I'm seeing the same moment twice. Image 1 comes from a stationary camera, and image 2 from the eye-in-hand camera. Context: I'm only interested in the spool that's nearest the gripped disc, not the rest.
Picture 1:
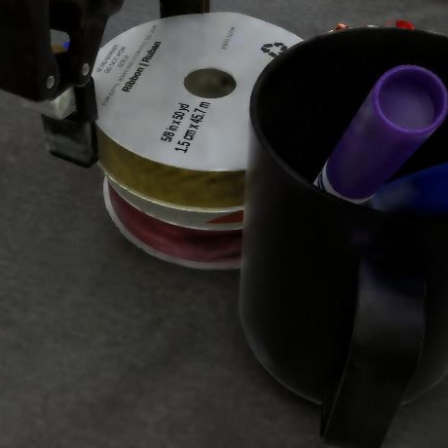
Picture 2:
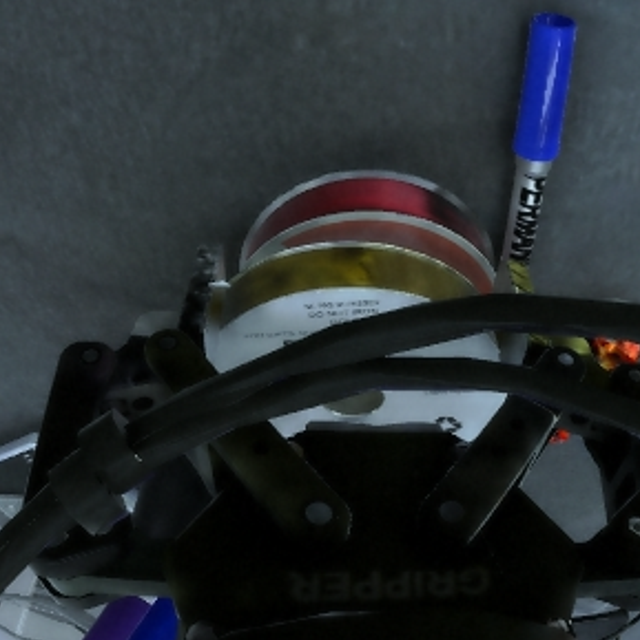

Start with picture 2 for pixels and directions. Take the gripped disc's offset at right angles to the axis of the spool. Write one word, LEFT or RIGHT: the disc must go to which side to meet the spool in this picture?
RIGHT
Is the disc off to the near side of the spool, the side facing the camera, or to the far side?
near
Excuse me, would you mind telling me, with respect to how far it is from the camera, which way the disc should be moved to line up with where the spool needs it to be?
Farther from the camera
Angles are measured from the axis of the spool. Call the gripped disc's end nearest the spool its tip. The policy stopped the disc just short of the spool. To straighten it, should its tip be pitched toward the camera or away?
Its tip should be pitched away from the camera.
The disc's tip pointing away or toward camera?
toward
